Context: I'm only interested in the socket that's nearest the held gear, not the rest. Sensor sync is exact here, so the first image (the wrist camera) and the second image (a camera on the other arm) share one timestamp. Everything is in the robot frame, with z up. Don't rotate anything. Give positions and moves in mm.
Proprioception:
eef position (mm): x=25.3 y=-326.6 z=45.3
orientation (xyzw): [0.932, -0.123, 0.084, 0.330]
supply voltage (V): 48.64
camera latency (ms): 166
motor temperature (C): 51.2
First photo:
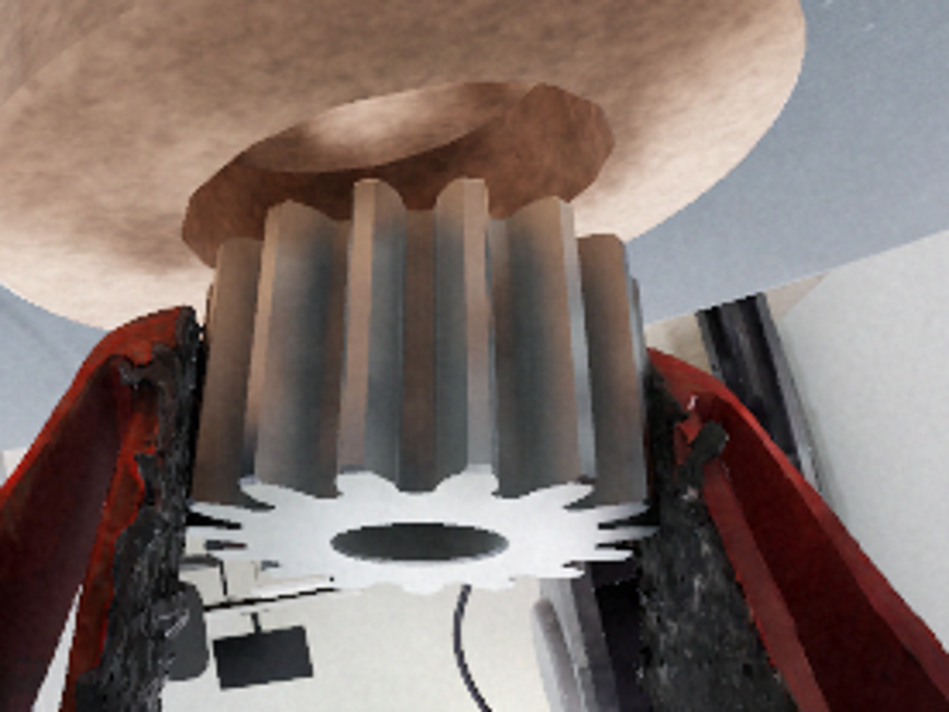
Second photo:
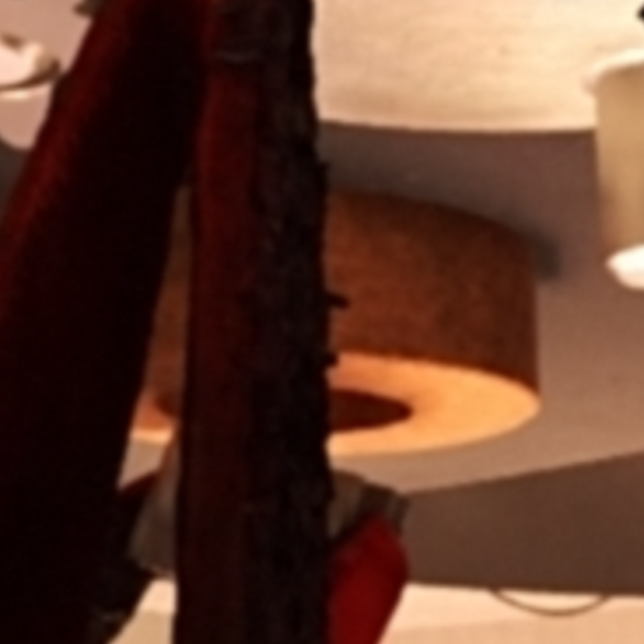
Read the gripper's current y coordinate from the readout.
-326.6 mm
